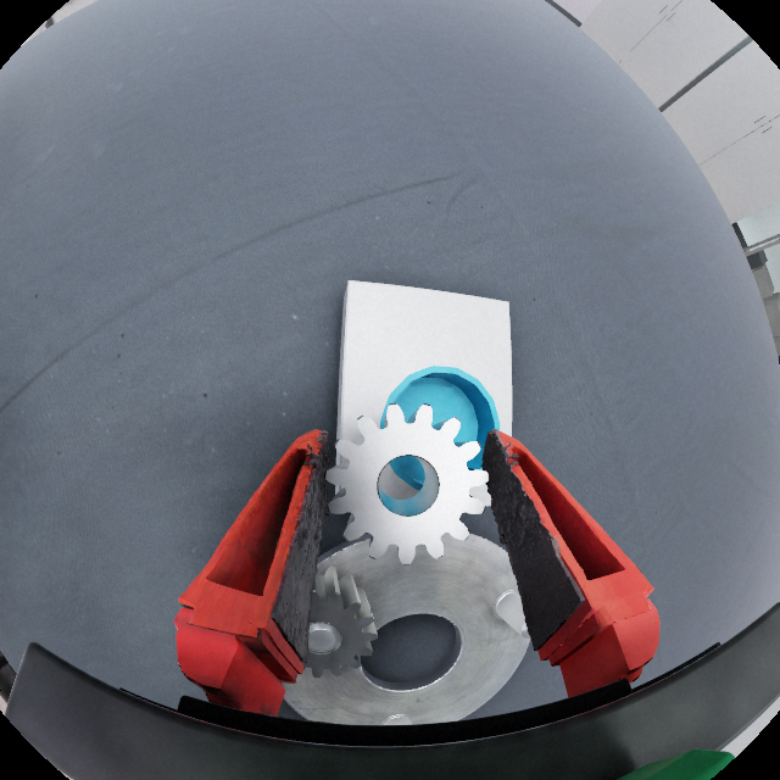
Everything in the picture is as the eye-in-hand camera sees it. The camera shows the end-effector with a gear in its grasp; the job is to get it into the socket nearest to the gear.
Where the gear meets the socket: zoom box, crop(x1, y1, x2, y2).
crop(190, 250, 620, 680)
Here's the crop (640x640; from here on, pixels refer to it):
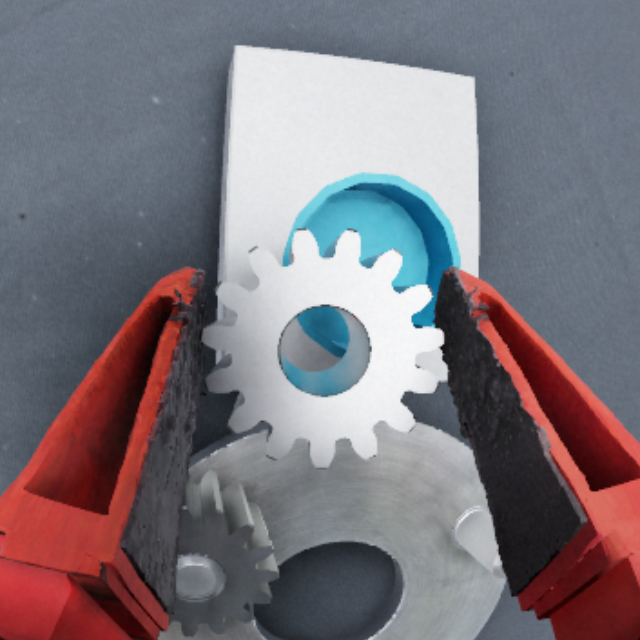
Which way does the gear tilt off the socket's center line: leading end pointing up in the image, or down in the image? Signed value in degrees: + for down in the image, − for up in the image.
1
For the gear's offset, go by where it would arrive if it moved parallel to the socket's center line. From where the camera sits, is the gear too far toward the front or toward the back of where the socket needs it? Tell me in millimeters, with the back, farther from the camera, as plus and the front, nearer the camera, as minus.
-17.4 mm
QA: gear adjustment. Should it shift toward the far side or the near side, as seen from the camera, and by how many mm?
Far side, 17.4 mm
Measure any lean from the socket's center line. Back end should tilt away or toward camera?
away
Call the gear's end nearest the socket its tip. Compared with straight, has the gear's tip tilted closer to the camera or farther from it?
Farther from the camera.
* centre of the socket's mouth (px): (377, 268)
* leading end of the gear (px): (314, 337)
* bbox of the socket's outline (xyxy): [293, 182, 453, 353]
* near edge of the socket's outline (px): (295, 246)
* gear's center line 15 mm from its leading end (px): (319, 344)
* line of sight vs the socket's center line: 21 degrees
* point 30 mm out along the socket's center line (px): (430, 269)
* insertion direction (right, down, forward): [-0.22, 0.10, 0.97]
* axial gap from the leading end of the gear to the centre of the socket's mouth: 18.1 mm
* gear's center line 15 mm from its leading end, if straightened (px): (334, 348)
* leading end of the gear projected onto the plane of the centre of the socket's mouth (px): (296, 326)
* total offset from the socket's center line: 26.0 mm
